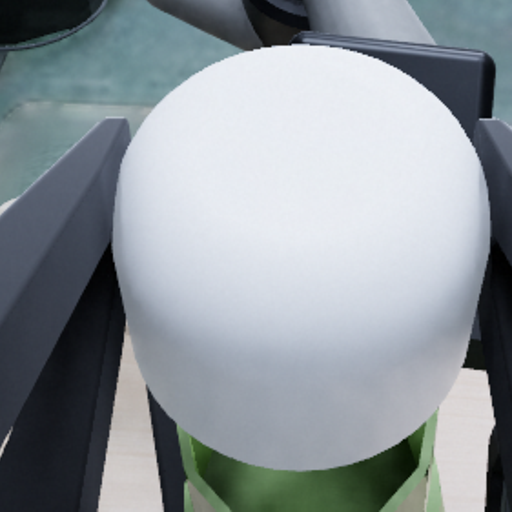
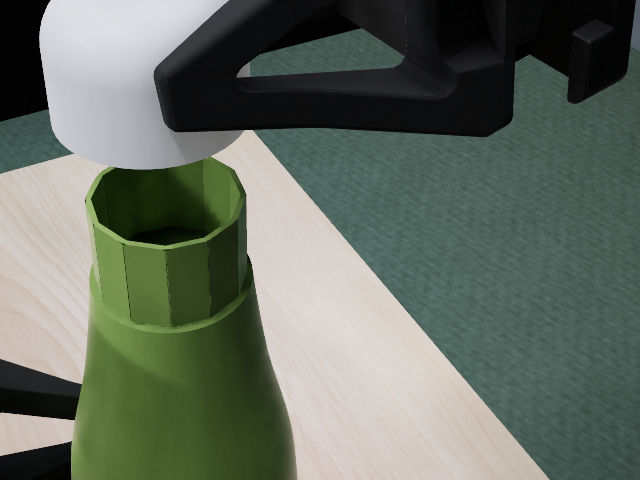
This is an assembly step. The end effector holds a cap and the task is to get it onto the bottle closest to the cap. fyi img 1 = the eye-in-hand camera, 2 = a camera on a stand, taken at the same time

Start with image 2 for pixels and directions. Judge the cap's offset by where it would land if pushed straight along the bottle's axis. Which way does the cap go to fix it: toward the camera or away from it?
Away from the camera, 1.0 mm.

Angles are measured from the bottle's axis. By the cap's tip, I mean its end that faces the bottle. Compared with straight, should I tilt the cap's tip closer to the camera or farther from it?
Farther from the camera.

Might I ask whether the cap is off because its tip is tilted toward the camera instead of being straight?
Yes

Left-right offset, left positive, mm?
2.0 mm

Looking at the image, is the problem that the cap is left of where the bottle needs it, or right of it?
It's left of it.
